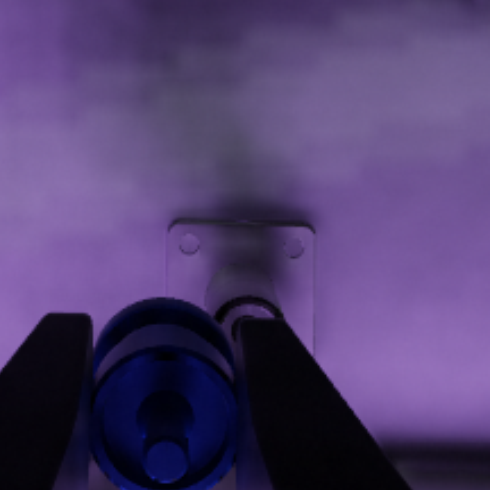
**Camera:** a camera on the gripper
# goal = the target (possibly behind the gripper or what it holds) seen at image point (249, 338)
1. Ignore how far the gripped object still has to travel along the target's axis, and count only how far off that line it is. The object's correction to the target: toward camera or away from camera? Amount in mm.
Toward camera, 1 mm.

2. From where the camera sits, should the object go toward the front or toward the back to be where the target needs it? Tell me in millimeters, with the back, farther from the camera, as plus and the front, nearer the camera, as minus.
-1 mm

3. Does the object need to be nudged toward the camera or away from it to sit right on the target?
Toward it

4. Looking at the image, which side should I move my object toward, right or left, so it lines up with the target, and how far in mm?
Right, 9 mm

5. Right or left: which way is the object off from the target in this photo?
It's off to the left.

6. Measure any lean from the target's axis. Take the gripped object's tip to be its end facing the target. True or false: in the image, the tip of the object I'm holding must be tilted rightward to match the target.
True
